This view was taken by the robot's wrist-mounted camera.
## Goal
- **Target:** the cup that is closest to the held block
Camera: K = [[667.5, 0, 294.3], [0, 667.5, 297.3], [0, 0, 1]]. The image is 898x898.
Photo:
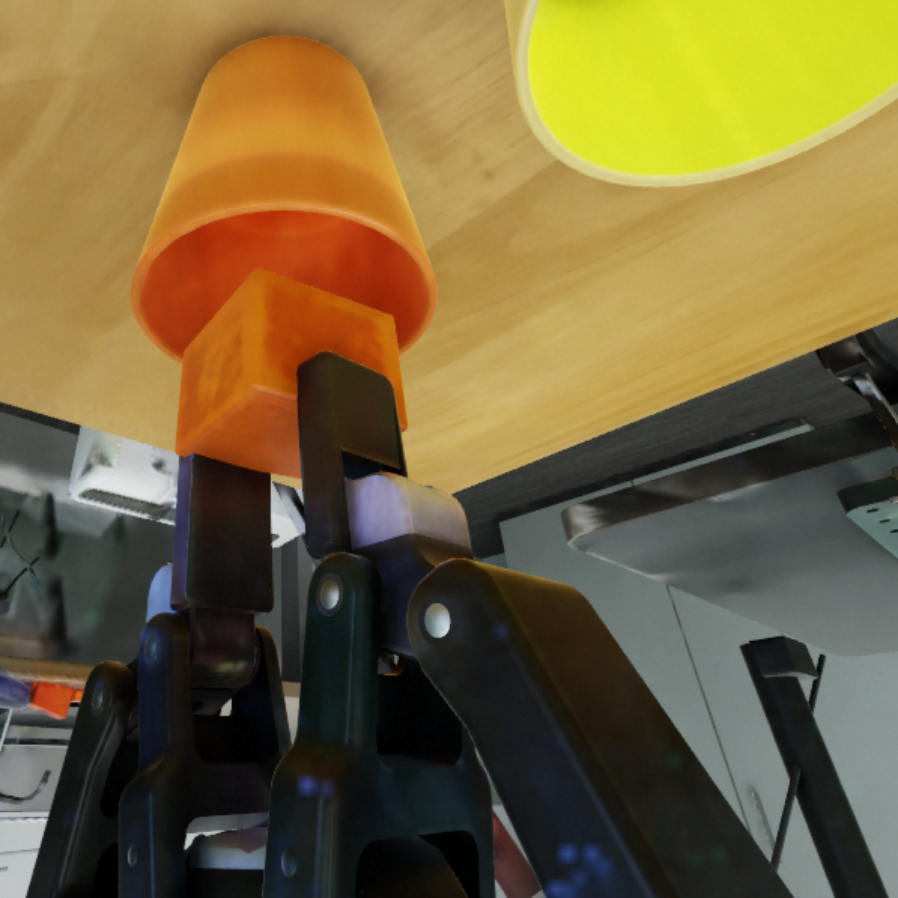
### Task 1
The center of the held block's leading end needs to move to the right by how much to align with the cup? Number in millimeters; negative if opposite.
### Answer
-0.1
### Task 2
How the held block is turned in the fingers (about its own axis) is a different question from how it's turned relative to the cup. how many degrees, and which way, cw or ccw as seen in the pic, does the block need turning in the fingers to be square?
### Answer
9.8° cw
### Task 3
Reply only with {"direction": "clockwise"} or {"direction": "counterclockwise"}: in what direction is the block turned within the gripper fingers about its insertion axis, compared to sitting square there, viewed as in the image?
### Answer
{"direction": "counterclockwise"}
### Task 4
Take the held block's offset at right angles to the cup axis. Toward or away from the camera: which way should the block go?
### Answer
Away from the camera
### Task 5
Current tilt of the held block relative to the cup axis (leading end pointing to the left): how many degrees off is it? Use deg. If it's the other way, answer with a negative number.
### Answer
1.4
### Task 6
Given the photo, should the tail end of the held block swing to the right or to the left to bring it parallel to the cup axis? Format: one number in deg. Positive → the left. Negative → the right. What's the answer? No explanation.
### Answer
1.4
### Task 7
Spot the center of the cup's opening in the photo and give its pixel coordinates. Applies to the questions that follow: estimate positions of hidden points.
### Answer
(284, 311)
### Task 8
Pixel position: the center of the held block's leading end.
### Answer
(285, 333)
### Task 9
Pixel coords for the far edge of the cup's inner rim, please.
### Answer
(285, 384)
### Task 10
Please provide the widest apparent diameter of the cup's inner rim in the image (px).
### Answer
288 px
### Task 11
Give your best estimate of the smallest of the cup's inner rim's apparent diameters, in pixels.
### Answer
172 px
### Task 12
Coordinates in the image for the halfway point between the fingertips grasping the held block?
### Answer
(282, 401)
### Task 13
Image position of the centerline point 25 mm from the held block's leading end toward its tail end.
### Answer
(289, 431)
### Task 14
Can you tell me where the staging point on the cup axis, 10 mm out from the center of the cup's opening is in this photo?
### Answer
(284, 344)
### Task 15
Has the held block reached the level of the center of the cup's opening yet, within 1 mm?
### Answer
No
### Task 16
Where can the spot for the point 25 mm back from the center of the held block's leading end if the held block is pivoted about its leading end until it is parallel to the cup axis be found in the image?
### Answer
(286, 430)
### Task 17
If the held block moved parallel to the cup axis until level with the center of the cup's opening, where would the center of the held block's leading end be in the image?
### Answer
(284, 291)
